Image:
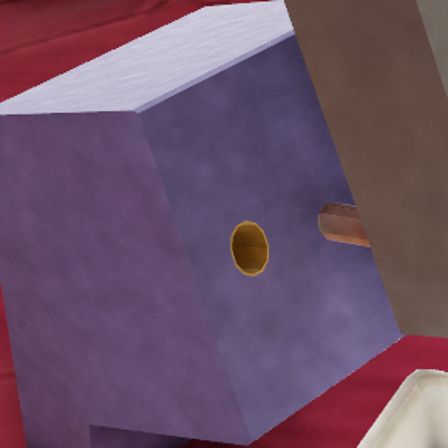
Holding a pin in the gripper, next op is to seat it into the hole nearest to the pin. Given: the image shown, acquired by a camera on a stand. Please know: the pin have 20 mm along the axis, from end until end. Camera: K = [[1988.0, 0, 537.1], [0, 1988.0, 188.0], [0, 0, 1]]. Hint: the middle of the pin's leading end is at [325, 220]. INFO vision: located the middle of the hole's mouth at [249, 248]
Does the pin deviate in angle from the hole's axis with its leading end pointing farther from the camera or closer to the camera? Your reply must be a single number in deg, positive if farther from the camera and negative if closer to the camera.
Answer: -2
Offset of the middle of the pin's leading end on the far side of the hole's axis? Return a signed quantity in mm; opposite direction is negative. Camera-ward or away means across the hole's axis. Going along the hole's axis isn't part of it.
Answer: 7
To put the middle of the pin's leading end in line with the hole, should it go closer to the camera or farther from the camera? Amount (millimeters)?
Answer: closer, 7 mm
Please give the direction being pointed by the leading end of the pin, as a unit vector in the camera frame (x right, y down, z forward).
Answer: [-0.78, -0.08, 0.62]
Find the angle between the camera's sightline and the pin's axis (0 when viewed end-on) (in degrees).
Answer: 45 degrees
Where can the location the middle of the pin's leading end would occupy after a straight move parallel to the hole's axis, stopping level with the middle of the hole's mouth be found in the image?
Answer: [310, 220]
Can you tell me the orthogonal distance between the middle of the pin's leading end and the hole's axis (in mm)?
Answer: 8 mm
